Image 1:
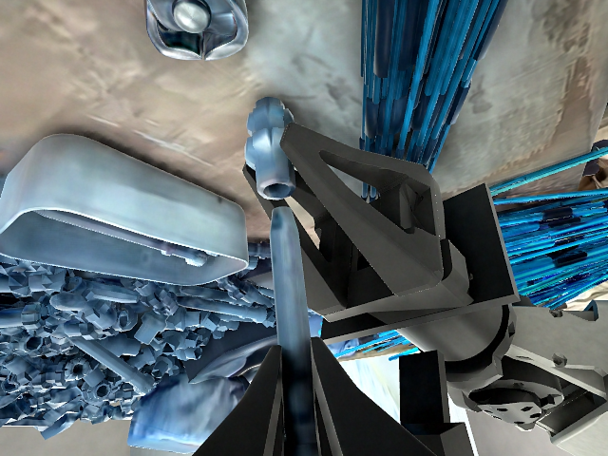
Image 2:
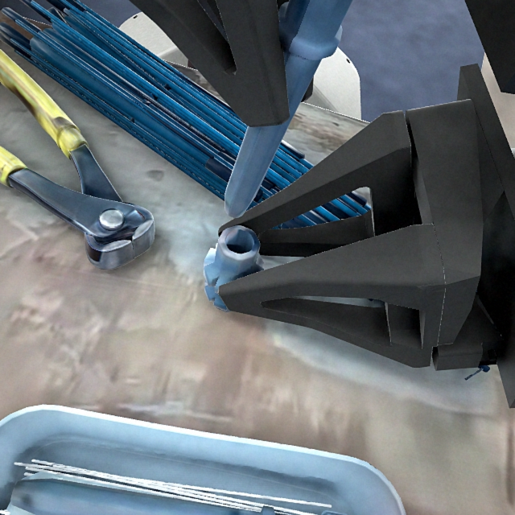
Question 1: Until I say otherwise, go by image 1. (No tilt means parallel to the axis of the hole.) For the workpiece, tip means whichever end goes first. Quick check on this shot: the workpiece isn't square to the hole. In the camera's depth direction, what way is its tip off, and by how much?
Toward the camera, 8°
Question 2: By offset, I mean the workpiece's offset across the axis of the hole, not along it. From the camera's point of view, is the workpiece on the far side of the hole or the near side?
The near side
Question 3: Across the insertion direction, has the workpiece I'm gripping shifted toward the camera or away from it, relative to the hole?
It has shifted toward the camera.
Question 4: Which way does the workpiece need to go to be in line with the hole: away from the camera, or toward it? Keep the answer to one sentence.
It needs to go away from the camera.
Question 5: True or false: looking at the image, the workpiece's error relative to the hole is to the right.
True
